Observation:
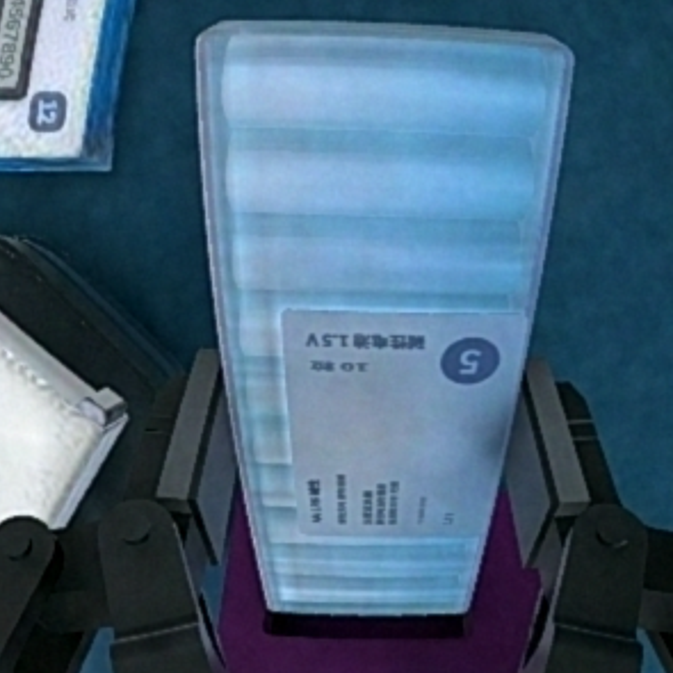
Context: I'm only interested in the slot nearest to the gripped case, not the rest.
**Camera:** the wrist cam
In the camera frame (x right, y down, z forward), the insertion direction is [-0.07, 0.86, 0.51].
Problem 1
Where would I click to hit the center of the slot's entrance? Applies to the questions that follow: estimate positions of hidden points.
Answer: (368, 608)
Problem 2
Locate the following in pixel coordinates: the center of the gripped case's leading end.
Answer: (368, 593)
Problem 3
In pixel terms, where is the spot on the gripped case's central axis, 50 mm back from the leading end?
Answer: (369, 483)
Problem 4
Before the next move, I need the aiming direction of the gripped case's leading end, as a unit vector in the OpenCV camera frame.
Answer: [-0.06, 0.90, 0.44]
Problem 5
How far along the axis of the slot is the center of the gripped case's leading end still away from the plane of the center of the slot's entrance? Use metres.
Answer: 0.0051 m
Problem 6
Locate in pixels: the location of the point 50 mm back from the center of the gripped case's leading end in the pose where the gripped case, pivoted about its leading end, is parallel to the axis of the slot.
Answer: (370, 497)
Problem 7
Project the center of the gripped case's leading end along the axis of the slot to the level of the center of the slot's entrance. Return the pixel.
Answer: (367, 601)
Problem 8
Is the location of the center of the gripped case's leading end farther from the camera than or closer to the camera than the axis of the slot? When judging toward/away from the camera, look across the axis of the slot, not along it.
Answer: farther
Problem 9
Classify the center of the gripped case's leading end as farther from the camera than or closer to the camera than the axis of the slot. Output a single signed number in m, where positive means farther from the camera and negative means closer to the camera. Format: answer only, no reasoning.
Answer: 0.0023
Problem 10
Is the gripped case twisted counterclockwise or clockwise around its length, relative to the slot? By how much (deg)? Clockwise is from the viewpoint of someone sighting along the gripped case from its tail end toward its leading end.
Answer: 0°
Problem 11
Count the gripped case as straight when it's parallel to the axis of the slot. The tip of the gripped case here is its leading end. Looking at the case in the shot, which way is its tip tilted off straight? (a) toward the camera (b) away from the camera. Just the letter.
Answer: a
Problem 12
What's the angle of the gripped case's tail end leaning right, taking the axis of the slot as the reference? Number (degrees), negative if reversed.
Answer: 0
